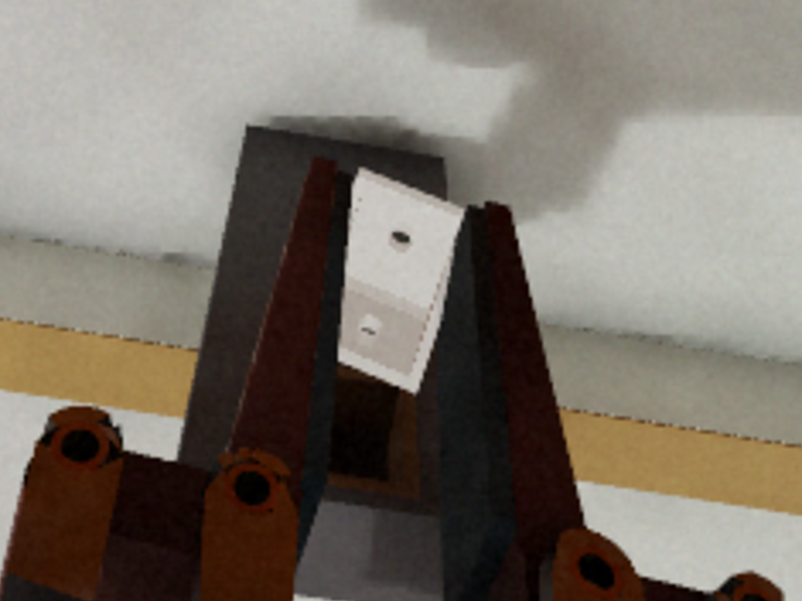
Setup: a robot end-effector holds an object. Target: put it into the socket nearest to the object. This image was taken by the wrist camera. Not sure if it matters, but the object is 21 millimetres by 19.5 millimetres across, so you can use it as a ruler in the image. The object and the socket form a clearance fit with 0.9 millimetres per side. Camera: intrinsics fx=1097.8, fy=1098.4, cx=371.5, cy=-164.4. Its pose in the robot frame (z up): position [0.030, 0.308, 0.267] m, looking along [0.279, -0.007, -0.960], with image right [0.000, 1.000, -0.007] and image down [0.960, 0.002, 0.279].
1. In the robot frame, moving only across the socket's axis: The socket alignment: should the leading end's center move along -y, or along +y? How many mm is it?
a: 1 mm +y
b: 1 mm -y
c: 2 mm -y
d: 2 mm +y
c
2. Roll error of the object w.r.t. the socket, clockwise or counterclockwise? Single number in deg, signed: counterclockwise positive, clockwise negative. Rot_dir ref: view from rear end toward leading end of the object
-14
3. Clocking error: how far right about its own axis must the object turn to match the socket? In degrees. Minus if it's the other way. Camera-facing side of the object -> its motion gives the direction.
14
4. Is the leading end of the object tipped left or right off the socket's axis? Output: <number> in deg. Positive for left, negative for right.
5
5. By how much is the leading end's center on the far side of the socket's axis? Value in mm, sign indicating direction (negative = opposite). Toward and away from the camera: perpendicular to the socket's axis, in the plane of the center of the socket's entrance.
0
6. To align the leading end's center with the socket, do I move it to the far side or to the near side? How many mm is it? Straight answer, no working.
0 mm
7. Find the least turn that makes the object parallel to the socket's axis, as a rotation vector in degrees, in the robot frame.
[0, -1, 5]
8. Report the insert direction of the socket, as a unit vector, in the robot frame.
[0.98, -0.18, 0.00]
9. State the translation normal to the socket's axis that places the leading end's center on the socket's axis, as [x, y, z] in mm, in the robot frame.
[-0.3, -1.6, -0.6]
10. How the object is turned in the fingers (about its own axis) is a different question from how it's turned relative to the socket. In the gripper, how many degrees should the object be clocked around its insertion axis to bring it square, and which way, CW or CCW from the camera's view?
12° CCW
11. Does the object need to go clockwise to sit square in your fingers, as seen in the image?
No
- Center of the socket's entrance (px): (338, 422)
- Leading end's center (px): (369, 328)
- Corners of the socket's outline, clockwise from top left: (279, 367), (400, 386), (403, 483), (268, 463)
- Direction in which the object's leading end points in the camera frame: [-0.27, 0.92, 0.29]
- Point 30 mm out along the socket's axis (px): (370, 280)
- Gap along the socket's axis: 21 mm
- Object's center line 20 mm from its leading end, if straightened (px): (391, 228)
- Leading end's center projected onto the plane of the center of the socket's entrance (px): (347, 426)
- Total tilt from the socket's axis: 5°
